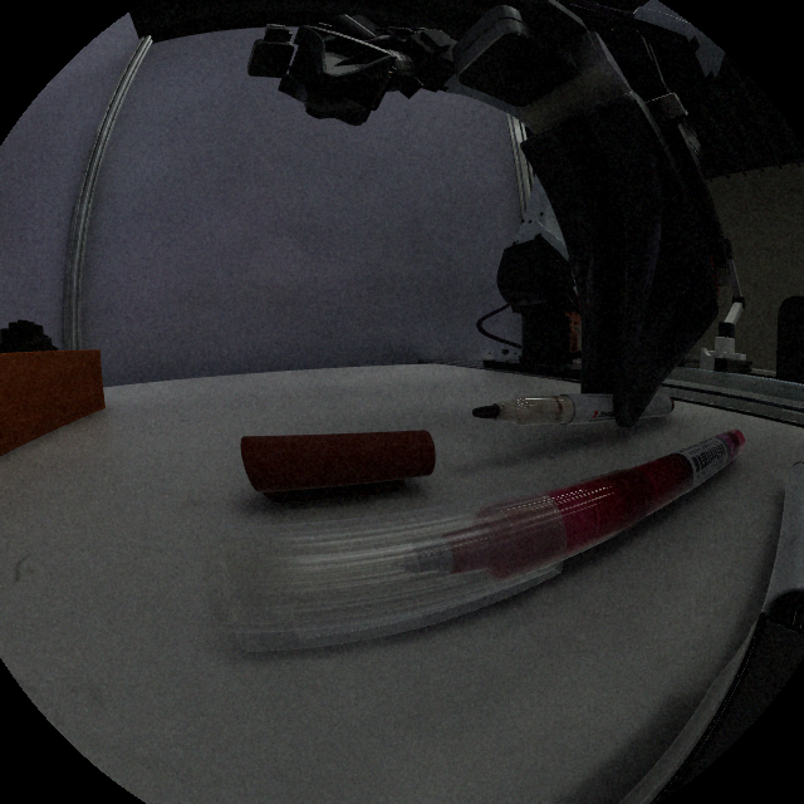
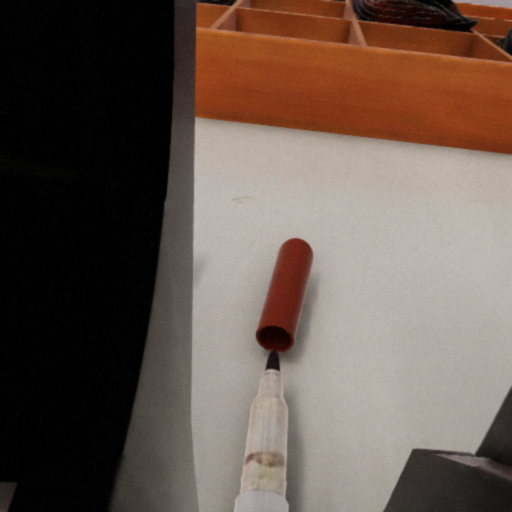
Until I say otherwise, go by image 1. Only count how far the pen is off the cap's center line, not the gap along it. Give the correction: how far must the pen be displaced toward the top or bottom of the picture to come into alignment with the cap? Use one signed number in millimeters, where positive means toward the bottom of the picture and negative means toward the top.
+8.8 mm

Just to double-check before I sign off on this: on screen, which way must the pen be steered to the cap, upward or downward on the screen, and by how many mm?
Downward, 8.8 mm

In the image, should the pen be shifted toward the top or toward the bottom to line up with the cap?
Toward the bottom

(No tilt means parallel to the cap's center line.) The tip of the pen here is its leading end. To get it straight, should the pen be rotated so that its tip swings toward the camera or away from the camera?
Away from the camera

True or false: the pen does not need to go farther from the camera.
False
